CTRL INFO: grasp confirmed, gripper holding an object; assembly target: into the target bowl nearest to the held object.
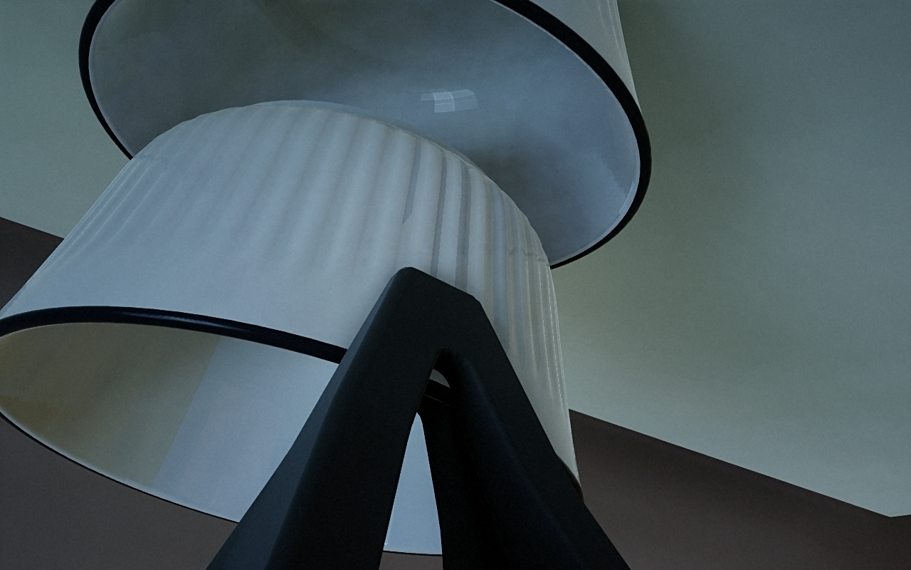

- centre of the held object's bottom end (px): (352, 211)
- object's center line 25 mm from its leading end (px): (323, 311)
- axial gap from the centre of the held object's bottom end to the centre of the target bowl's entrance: 3 mm
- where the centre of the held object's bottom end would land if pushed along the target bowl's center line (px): (355, 198)

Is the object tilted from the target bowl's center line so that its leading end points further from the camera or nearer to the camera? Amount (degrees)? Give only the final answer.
4° further

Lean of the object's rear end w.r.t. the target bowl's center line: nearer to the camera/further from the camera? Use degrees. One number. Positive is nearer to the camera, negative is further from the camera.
4

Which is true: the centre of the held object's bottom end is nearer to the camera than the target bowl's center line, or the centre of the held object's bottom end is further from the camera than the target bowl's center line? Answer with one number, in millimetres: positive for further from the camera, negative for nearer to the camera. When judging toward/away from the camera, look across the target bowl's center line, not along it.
18

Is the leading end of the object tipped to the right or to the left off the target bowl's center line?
right

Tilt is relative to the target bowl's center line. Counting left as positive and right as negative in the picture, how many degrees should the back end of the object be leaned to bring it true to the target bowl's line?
-2°
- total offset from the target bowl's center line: 18 mm
